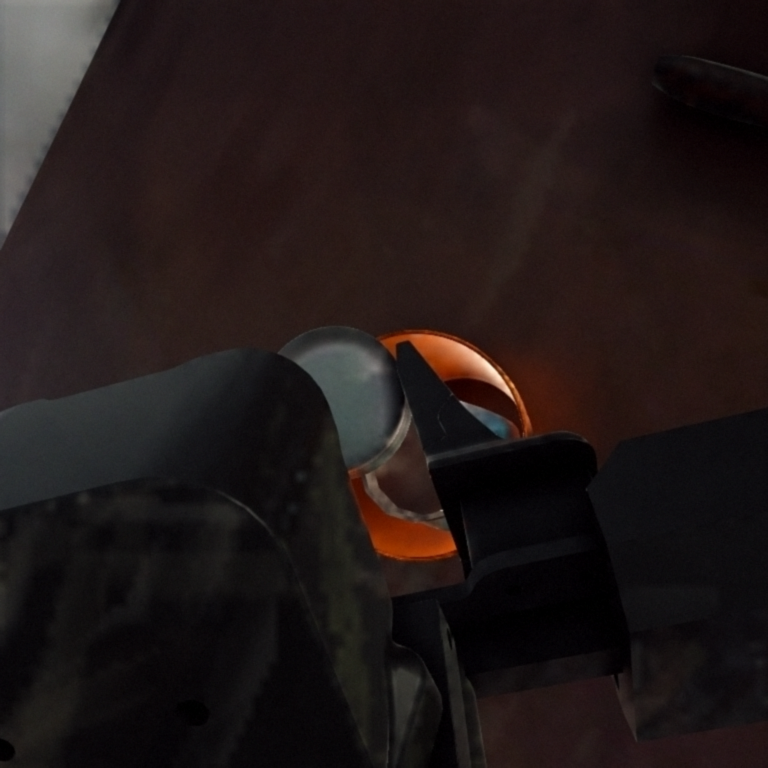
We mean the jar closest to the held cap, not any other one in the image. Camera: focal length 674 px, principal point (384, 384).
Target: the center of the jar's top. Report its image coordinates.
(414, 461)

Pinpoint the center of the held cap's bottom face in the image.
(340, 407)

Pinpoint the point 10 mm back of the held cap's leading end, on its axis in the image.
(331, 399)

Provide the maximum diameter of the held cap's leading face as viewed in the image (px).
146

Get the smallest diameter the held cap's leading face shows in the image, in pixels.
136

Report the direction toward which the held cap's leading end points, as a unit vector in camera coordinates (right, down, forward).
[0.19, 0.26, 0.95]

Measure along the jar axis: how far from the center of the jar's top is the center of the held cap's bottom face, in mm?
13.0 mm

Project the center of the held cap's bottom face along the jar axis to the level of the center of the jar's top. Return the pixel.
(356, 410)

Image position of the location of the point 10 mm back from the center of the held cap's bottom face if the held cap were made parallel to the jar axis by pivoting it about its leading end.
(326, 405)

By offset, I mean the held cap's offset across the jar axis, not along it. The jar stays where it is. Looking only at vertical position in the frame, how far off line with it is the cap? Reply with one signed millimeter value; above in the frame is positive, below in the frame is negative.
+14.6 mm

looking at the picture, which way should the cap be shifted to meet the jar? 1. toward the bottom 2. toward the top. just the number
1

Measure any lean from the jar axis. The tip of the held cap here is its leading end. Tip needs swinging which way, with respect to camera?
Toward the camera.

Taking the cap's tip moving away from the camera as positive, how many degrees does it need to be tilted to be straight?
-7°

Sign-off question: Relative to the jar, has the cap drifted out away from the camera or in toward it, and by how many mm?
Out away from the camera, 19.1 mm

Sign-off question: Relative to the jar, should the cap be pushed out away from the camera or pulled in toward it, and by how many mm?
In toward the camera, 19.1 mm

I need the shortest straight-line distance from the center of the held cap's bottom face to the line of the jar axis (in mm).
24.0
